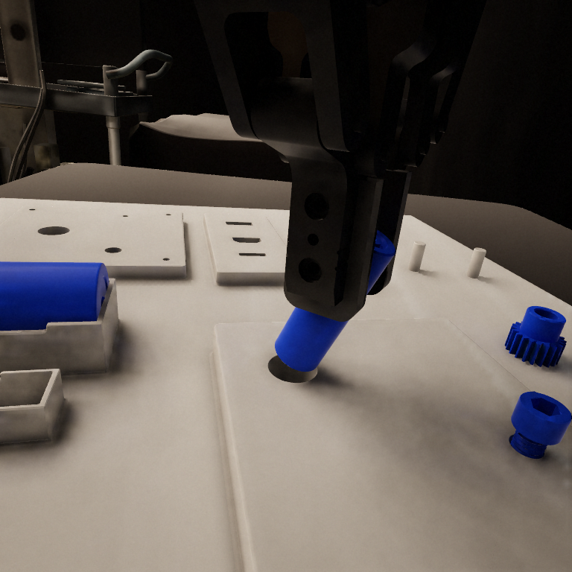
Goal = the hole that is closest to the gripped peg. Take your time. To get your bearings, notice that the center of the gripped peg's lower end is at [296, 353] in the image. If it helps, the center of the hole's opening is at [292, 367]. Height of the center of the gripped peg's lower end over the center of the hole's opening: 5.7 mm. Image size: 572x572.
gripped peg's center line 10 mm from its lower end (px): [309, 333]
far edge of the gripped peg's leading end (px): [299, 338]
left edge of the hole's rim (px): [268, 363]
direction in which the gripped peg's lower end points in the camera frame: [-0.41, 0.75, 0.53]
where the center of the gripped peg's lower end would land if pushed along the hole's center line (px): [294, 367]
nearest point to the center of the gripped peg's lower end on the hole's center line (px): [294, 353]
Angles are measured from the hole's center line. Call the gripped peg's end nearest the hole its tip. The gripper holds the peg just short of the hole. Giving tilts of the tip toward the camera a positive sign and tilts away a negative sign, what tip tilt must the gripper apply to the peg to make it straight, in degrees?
+9°
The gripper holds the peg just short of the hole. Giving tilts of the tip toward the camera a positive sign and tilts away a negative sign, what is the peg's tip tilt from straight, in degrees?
-9°
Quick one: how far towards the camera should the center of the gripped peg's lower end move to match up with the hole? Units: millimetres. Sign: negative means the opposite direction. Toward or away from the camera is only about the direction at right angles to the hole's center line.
0.0
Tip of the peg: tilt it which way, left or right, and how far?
19° to the right
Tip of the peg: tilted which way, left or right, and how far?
19° to the left
